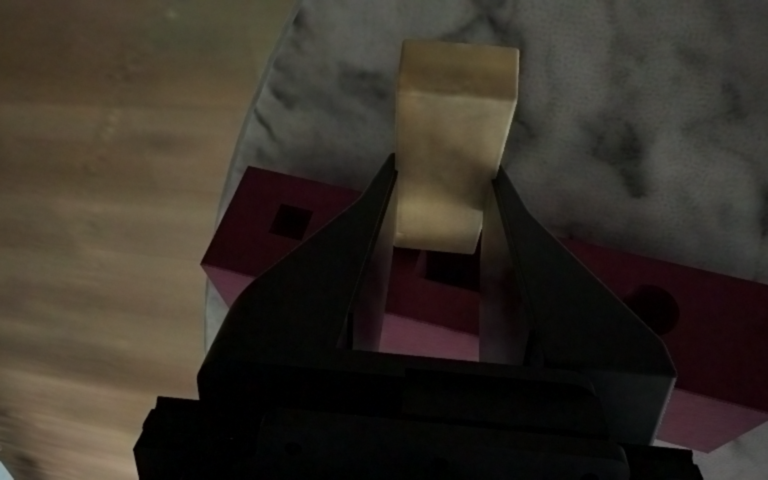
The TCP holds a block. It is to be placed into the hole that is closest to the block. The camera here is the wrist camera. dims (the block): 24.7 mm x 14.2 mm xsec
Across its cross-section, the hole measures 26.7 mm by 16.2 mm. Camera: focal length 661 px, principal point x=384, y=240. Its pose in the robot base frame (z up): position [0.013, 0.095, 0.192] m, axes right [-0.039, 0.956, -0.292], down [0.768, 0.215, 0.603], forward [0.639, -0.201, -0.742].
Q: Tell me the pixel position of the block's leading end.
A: x=435, y=231
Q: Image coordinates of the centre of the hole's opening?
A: x=461, y=263
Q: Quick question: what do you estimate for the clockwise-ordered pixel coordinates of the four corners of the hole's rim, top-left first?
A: x=426, y=231, x=509, y=251, x=498, y=297, x=412, y=275
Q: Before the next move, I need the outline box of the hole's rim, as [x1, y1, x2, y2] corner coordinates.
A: [412, 231, 509, 297]
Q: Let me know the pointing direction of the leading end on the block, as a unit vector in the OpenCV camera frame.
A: [0.01, 0.43, 0.90]
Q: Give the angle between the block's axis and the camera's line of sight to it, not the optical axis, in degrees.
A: 27 deg
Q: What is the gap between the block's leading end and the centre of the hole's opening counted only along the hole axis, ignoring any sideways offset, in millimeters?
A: 5.1 mm
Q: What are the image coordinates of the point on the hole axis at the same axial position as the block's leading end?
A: x=462, y=255
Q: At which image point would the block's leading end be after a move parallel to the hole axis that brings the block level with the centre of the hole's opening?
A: x=435, y=239
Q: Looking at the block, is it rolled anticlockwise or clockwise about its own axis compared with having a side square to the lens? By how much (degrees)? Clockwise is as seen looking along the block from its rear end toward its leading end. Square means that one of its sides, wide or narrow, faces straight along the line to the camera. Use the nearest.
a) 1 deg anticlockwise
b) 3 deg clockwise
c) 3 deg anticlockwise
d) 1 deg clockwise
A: c
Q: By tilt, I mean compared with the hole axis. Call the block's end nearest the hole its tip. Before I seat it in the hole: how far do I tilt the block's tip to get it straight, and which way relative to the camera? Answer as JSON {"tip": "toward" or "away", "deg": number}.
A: {"tip": "toward", "deg": 3}
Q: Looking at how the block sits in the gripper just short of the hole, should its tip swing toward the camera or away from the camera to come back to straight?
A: Its tip should swing 3° toward the camera.
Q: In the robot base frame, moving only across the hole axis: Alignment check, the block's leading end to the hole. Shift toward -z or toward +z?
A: +z
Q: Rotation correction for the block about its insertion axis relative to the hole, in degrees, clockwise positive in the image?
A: +10
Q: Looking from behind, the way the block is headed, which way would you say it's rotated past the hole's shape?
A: Counterclockwise.
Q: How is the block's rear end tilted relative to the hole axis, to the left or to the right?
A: right
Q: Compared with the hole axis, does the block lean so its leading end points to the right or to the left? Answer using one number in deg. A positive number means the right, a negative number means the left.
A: -3
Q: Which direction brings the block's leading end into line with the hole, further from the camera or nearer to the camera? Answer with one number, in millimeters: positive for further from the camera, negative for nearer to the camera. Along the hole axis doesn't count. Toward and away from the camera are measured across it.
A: -8.0
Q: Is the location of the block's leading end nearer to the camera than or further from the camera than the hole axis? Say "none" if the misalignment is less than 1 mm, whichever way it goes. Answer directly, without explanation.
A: further
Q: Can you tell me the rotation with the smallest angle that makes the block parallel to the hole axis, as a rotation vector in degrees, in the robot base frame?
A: [1, -3, 3]
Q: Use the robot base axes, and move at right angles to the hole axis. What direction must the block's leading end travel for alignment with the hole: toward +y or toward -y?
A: +y
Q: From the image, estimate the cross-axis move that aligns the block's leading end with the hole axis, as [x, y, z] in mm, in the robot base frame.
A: [2.5, 9.9, 5.7]
